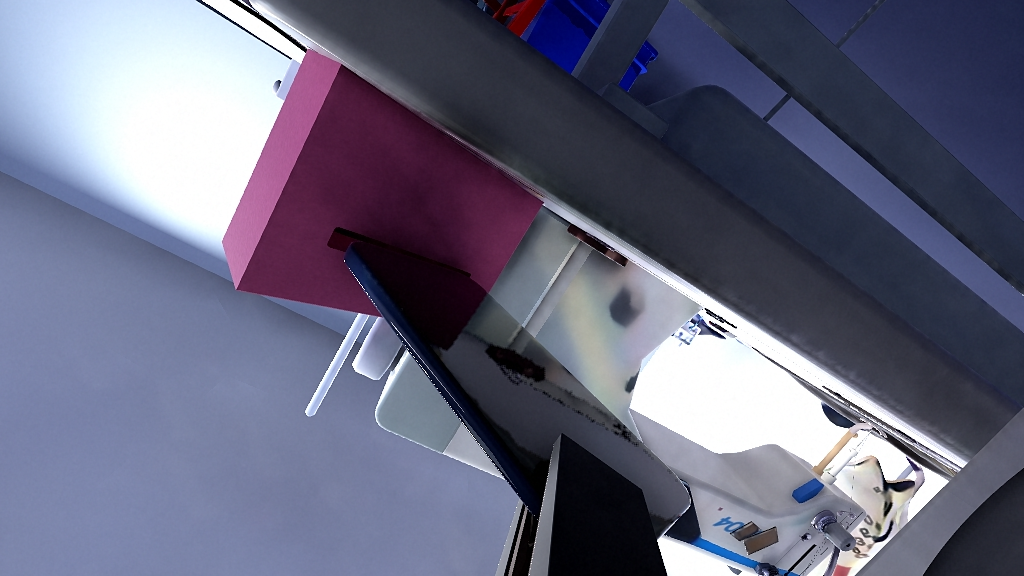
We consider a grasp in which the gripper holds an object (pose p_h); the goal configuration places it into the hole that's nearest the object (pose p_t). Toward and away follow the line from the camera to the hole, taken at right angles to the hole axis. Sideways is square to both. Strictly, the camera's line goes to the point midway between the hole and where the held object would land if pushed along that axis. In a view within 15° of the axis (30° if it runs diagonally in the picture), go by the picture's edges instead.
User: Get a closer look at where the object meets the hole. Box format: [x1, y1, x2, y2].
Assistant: [280, 76, 780, 576]
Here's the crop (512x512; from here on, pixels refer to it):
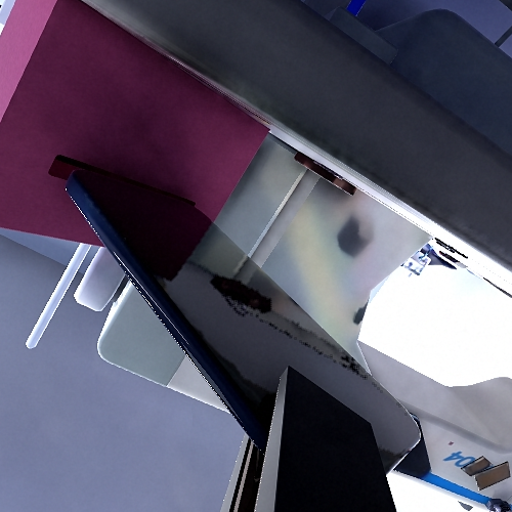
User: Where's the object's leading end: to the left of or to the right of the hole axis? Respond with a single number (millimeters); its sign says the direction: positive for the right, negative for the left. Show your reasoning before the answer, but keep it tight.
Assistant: Leading end at (136, 193), hole at (133, 190)
Gap along the axis ≈ 3.0 mm
Pushed straight in, it lands at (133, 190)
Its miss has a component of 0.6 px to the right
Scale that way ≈ 1.98 px/mm
Offset = 0.6 / 1.98 = 0.3 mm
Answer: 0.3
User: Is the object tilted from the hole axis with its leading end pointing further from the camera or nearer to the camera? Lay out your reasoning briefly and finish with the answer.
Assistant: If it were straight, the object would be seen about 38° from end-on
It's seen about 42° from end-on
Its tail end leans 42 - 38 = 4° further from the camera, so its leading end points nearer to the camera
Answer: nearer
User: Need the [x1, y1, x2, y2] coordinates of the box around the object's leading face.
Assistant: [71, 167, 185, 211]
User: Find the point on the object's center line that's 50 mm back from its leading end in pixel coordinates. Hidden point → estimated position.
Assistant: (189, 250)
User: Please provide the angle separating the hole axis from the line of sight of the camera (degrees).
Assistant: 38 degrees
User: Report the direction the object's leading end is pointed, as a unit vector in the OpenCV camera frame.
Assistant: [-0.61, -0.53, 0.59]
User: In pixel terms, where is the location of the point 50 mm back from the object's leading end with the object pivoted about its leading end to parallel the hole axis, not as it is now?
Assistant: (186, 247)
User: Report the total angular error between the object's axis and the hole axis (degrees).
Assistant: 3 degrees
